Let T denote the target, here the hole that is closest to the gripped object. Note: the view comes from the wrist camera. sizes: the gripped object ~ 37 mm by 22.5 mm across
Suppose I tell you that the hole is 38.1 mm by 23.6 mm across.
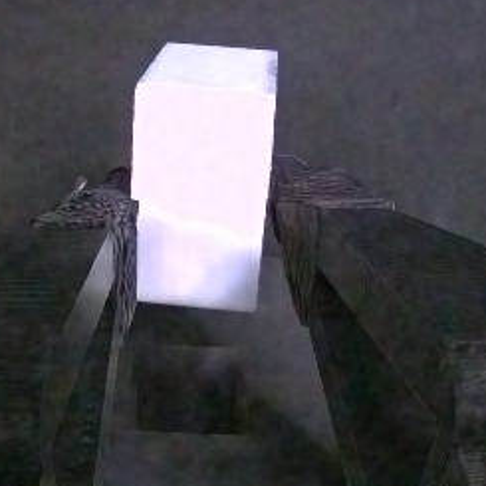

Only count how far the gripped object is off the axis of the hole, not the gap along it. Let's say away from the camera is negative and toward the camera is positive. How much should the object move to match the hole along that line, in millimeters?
-2.0 mm

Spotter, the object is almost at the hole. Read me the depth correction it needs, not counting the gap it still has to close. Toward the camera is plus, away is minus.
-2.0 mm

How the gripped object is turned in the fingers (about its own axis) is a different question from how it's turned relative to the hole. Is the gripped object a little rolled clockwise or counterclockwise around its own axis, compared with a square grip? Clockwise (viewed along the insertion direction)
clockwise

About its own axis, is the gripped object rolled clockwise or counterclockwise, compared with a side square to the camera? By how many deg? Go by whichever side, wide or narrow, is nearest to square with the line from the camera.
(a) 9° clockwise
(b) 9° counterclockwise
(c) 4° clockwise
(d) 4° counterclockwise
c

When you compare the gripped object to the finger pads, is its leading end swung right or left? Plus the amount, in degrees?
4° left

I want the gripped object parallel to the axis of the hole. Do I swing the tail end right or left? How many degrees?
1° left

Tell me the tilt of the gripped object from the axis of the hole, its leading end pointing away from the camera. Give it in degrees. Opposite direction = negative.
8

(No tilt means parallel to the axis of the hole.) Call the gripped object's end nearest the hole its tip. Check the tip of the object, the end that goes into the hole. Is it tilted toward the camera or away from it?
Away from it

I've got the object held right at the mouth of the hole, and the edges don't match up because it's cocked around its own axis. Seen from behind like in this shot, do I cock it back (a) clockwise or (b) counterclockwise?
b

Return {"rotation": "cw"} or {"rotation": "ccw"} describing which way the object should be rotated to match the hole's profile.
{"rotation": "ccw"}

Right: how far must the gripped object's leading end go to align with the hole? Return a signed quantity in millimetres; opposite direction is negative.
-1.5

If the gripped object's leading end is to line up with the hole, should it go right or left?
left

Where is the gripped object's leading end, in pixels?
[201, 263]

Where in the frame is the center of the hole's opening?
[187, 385]

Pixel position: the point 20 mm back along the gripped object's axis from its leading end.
[208, 165]

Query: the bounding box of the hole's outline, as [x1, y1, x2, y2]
[121, 343, 250, 435]

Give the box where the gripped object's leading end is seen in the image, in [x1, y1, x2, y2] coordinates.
[128, 219, 261, 317]

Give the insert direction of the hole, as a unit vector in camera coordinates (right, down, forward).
[-0.05, 0.99, 0.12]

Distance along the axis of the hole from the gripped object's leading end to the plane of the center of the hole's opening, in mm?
27.7 mm

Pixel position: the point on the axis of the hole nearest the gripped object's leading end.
[194, 259]

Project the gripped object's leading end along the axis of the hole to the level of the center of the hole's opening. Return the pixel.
[194, 389]

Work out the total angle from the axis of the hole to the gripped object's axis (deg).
8
